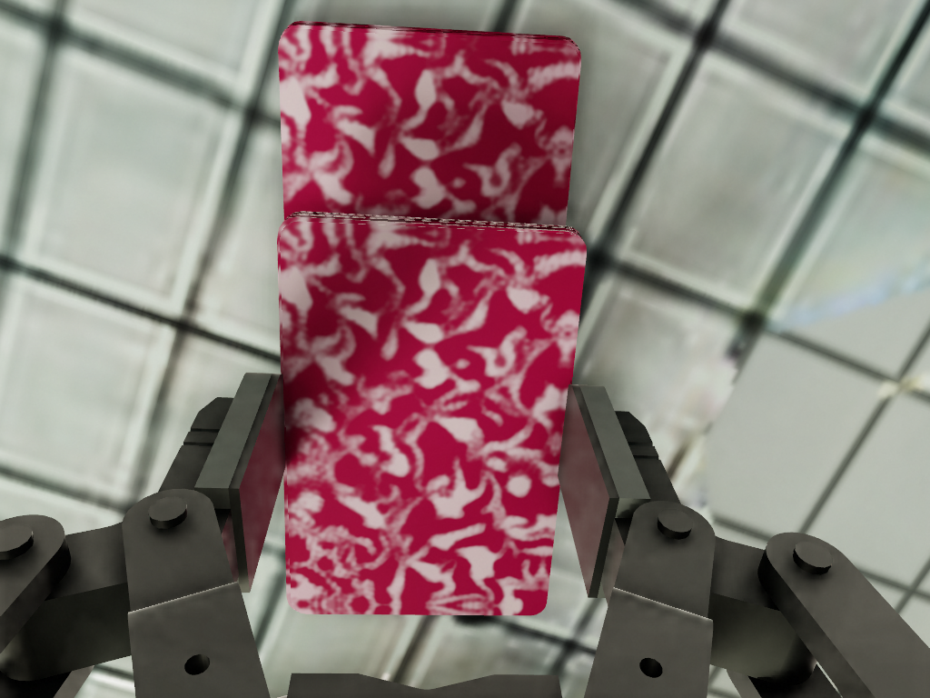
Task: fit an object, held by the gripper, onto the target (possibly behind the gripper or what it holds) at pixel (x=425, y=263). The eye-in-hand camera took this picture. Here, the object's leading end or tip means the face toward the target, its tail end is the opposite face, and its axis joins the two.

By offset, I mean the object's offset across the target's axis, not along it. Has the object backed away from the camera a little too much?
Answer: Yes

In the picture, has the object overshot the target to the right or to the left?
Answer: It has overshot to the left.

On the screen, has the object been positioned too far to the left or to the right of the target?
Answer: It has been positioned too far to the left.
